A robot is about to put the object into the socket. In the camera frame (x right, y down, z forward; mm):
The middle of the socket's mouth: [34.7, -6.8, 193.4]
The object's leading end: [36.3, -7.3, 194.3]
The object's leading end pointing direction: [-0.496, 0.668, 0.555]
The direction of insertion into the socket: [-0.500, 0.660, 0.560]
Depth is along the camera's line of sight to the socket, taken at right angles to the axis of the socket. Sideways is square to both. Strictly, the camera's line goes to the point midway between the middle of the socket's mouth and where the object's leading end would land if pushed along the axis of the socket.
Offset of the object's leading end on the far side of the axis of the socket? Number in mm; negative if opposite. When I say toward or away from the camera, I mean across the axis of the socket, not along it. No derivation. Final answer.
1.6

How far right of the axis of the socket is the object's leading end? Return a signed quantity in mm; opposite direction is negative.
0.8

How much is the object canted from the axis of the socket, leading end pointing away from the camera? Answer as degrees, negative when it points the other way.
0

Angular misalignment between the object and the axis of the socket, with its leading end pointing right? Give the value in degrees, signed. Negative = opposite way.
0
